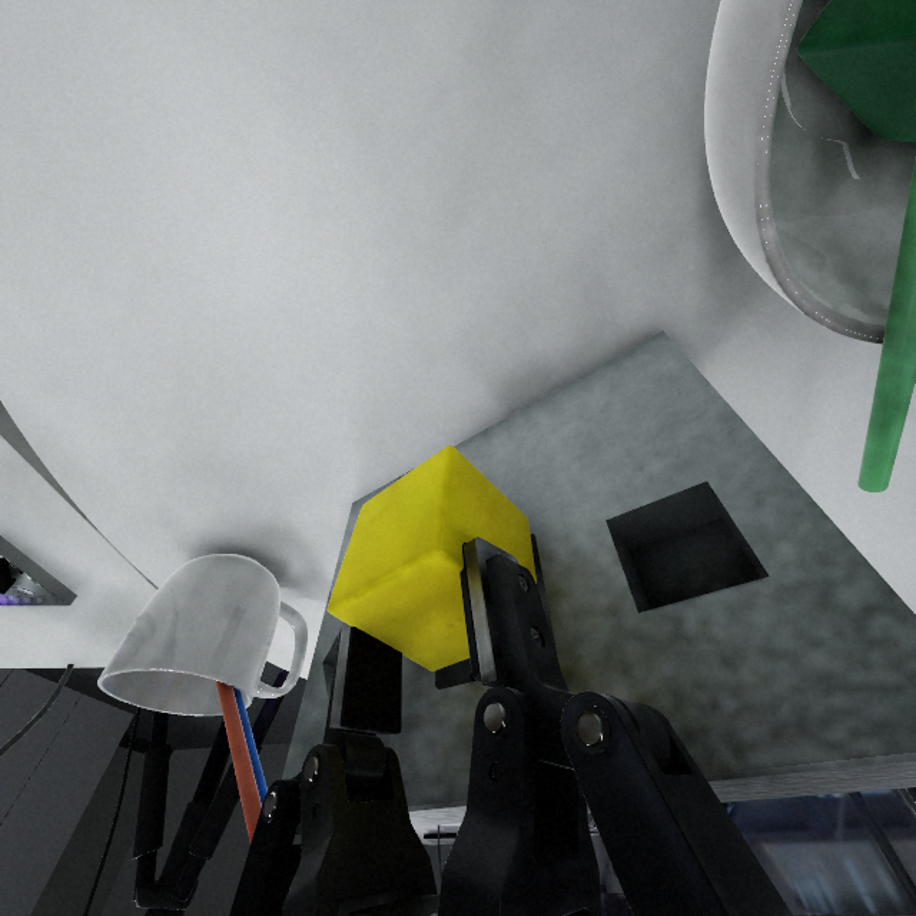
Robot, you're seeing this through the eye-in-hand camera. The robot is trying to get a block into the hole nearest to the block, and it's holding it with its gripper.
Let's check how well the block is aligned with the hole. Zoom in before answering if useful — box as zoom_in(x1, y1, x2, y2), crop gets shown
zoom_in(350, 440, 650, 740)
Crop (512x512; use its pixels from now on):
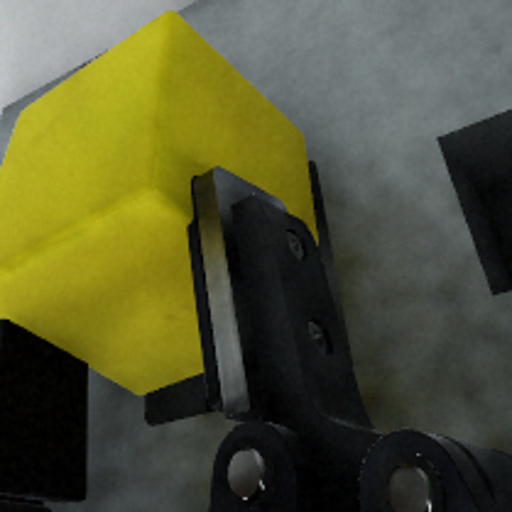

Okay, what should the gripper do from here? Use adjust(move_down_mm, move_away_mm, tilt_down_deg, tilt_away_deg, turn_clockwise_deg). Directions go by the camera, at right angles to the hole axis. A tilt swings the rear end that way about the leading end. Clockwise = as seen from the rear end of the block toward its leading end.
adjust(3.9, 0.1, 1, -8, 1)
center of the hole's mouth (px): [234, 285]
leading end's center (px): [227, 259]
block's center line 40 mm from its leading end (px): [103, 166]
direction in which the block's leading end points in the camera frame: [0.66, 0.62, 0.43]
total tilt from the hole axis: 8 deg
